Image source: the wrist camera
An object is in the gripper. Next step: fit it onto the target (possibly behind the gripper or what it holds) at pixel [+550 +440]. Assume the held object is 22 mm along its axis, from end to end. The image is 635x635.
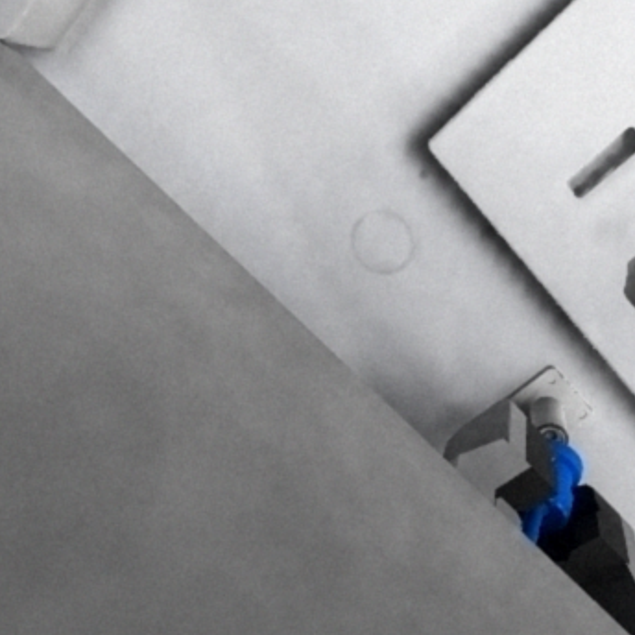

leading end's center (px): [550, 461]
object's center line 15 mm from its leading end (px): [534, 514]
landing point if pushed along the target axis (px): [548, 446]
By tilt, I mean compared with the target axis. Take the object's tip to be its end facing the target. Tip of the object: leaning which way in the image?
Right
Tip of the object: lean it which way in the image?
Left
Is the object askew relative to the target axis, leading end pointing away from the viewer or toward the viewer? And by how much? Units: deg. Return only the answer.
14 degrees toward
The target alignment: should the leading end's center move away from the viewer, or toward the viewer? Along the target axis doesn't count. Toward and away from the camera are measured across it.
toward
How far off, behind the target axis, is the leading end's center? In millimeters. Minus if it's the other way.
1.5
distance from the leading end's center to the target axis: 1.5 mm
